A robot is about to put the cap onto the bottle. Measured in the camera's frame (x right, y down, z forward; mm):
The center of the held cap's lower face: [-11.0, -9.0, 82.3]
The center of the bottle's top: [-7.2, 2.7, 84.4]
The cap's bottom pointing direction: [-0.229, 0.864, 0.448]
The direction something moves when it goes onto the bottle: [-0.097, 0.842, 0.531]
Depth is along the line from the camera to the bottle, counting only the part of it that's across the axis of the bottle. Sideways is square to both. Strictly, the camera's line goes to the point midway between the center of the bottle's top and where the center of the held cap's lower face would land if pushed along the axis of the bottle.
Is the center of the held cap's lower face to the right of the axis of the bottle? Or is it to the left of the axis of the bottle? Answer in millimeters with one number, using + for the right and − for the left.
-5
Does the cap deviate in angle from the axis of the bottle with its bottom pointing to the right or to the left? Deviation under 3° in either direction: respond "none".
left
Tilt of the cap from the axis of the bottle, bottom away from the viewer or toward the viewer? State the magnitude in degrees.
toward, 4°
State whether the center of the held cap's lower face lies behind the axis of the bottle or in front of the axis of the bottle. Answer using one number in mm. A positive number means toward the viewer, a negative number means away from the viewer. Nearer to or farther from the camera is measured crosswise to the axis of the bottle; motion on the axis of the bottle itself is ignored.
-5
